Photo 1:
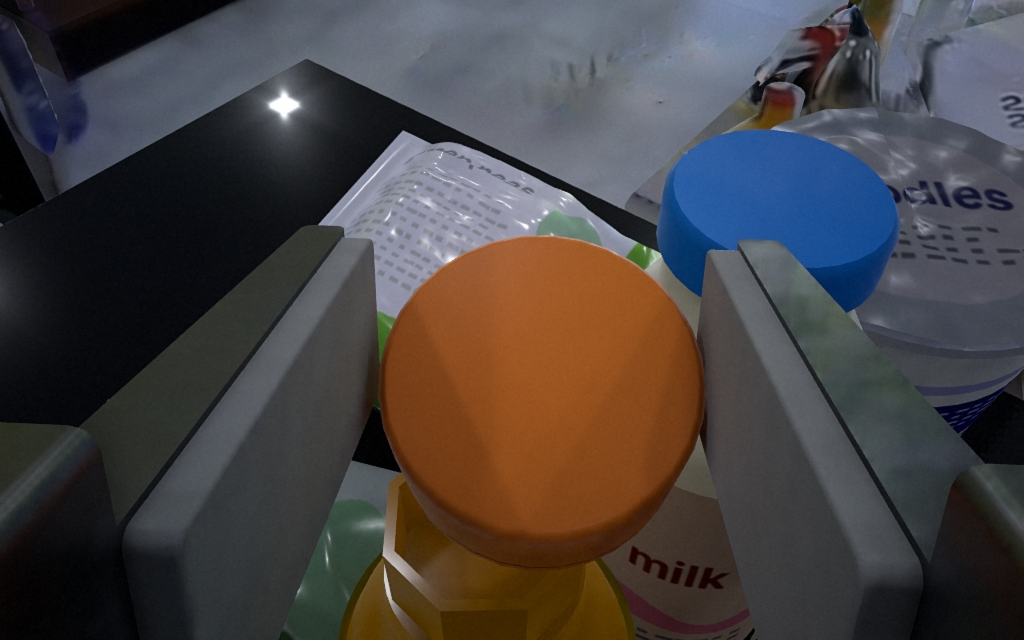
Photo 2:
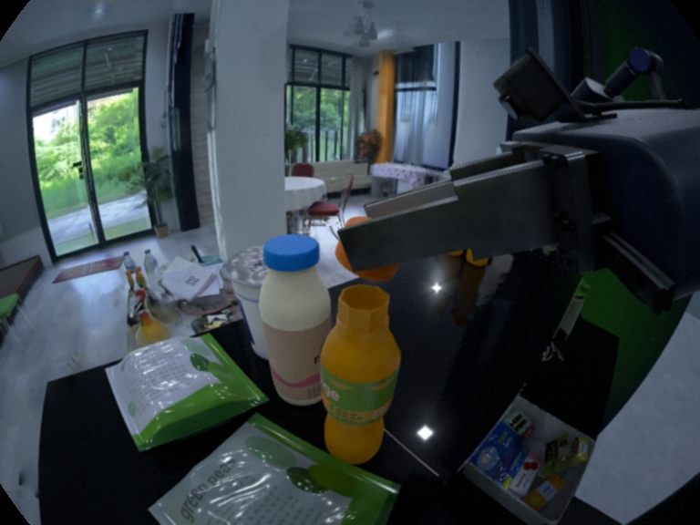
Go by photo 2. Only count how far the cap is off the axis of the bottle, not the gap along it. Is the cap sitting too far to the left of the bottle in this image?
Yes
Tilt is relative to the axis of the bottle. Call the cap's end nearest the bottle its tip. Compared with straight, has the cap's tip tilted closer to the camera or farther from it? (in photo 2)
Farther from the camera.
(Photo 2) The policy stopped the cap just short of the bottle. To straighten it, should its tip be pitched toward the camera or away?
Its tip should be pitched toward the camera.
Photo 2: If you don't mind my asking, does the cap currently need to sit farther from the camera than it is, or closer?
closer
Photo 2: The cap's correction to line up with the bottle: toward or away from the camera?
Toward
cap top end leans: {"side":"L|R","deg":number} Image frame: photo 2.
{"side":"R","deg":19}
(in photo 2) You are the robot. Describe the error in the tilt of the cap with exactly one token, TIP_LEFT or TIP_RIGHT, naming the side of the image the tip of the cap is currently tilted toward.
TIP_LEFT
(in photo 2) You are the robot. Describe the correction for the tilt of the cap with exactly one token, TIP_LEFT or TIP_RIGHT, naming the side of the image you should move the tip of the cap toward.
TIP_RIGHT
